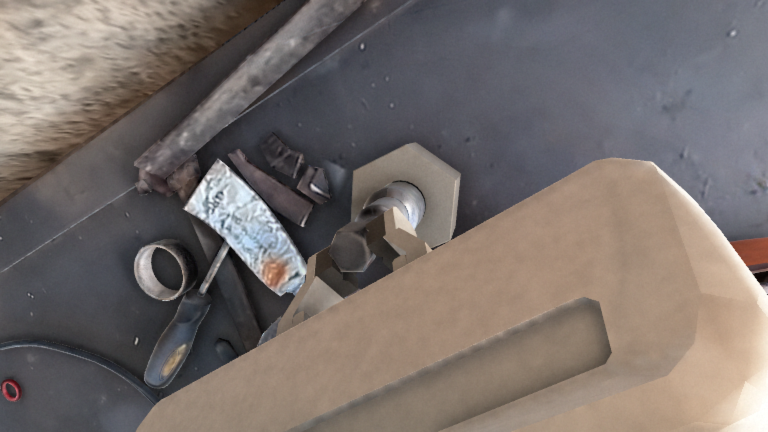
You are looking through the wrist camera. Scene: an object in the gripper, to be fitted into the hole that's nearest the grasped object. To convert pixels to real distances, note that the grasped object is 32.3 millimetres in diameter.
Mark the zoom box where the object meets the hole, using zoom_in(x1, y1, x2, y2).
zoom_in(330, 160, 440, 270)
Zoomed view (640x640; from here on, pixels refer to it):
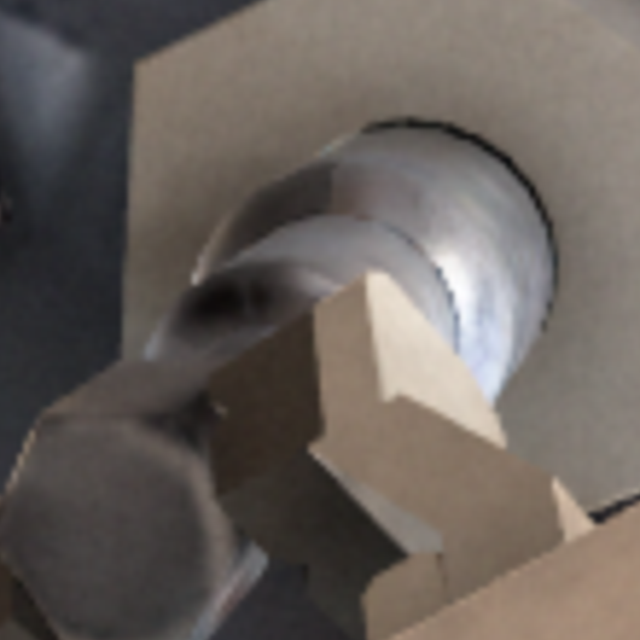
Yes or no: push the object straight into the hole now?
Yes. It's lined up and straight, so slide it straight in.
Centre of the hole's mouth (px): (413, 263)
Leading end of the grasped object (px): (410, 269)
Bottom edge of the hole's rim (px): (412, 405)
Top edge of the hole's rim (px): (414, 118)
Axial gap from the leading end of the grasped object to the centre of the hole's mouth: 3.1 mm
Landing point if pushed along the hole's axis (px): (416, 264)
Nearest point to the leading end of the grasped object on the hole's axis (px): (407, 268)
